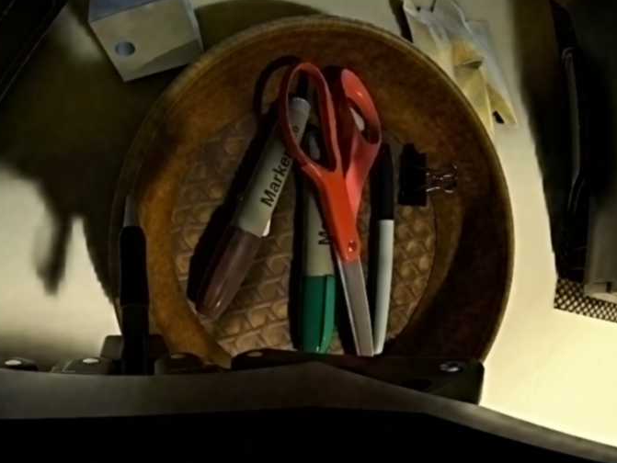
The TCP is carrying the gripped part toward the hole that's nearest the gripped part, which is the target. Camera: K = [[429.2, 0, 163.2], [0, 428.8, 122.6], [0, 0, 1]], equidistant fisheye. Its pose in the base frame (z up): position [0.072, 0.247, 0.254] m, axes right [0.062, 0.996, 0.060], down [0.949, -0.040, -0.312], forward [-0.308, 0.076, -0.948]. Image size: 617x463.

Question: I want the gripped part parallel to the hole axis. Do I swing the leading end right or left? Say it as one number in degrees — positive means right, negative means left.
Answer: -1
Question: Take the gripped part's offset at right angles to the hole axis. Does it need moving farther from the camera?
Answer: Yes.
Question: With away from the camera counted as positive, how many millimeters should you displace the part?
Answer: 7.2 mm
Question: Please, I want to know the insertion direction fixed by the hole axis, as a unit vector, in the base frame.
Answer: [-0.95, 0.00, -0.32]
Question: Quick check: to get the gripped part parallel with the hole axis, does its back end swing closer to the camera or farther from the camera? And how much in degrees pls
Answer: 4° farther
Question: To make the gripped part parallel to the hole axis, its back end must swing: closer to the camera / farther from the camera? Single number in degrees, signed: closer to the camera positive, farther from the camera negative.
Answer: -4
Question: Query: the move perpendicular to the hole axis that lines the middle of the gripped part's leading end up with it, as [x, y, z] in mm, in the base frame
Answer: [2.3, -0.5, -6.9]
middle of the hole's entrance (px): (125, 49)
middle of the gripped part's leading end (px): (130, 195)
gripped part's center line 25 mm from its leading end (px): (132, 250)
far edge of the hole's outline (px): (125, 56)
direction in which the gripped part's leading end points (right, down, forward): [-0.06, -0.76, 0.64]
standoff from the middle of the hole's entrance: 95.2 mm
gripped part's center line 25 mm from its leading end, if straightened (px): (133, 252)
